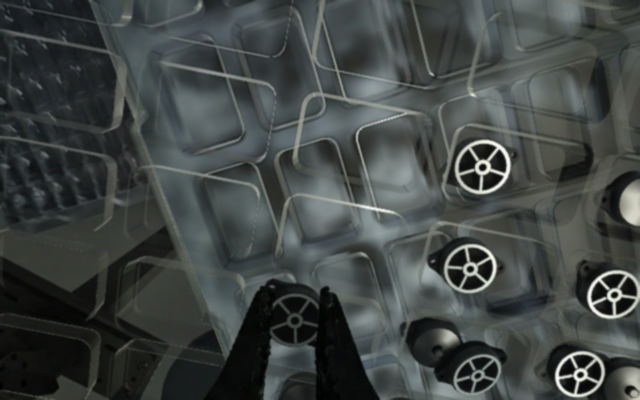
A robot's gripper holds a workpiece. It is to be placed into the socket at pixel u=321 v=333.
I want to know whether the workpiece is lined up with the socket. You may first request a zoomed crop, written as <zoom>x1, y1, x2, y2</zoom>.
<zoom>60, 40, 420, 400</zoom>
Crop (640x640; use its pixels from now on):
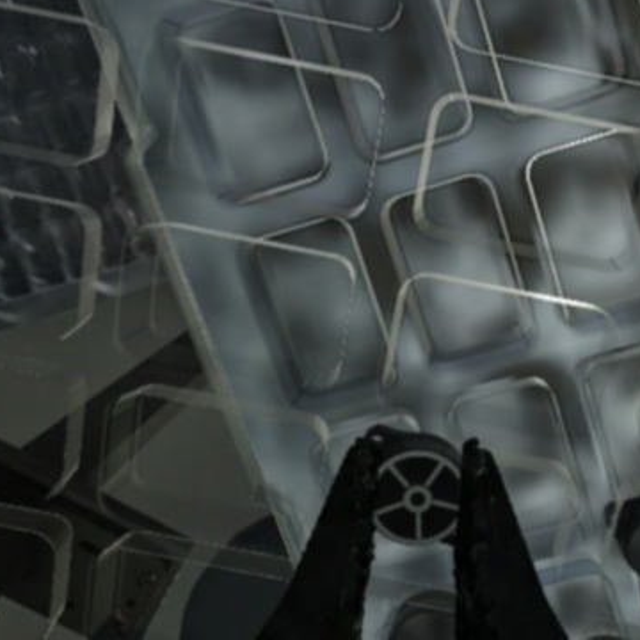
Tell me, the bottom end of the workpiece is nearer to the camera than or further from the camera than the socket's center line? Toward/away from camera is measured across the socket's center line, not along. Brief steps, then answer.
Leading end at [416, 482], socket at [464, 522]
Gap along the axis ≈ 8.7 mm
Pushed straight in, it lands at [420, 462]
Its miss has a component of 55.0 px nearer to the camera
Scale that way ≈ 4.79 px/mm
Offset = 55.0 / 4.79 = 11.5 mm
Final answer: nearer
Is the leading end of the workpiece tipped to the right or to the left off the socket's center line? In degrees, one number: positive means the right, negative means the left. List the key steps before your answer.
Leading end at [416, 482]
10 mm back along its center line: [418, 508]
If it were straight, that would be at [411, 509]
The difference has a component of 6.2 px to the right
At about 5.96 px/mm, that's 6.2 / 5.96 = 1.0 mm
Its rear end leans asin(1.0 / 10) = 6° that way, so its leading end points to the left
Final answer: -6
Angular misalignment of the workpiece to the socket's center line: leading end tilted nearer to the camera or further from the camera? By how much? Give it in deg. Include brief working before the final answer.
If it were straight, the workpiece would be seen about 27° from end-on
It's seen about 25° from end-on
Its rear end leans 27 - 25 = 2° nearer to the camera, so its leading end points further from the camera
Final answer: further, 2°
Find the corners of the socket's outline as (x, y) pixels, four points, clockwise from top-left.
[369, 438], [586, 480], [556, 602], [347, 562]
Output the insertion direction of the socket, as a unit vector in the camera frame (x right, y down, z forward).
[0.03, -0.21, 0.98]
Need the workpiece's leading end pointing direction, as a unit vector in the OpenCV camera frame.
[-0.08, -0.18, 0.98]
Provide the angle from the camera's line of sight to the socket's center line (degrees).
29°
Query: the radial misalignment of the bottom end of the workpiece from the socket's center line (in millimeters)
15.0 mm
